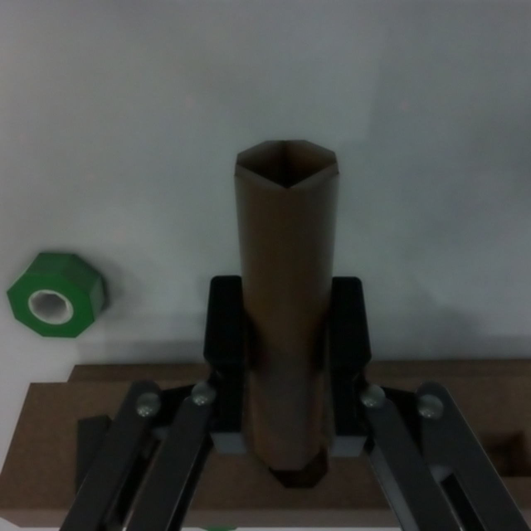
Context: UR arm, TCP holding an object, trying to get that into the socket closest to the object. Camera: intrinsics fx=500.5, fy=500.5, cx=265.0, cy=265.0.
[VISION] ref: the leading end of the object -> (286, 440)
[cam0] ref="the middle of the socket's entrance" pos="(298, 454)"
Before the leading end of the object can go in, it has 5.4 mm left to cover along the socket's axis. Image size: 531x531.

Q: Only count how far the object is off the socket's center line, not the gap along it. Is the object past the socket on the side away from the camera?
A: Yes
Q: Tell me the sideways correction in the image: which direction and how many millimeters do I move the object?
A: Right, 3.2 mm
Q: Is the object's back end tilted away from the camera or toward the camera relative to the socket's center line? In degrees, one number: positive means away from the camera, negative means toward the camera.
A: 12
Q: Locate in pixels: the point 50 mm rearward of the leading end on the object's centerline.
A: (286, 309)
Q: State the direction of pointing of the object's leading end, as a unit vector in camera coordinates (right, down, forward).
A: [0.03, 0.77, 0.64]
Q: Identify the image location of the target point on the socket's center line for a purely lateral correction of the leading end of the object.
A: (298, 447)
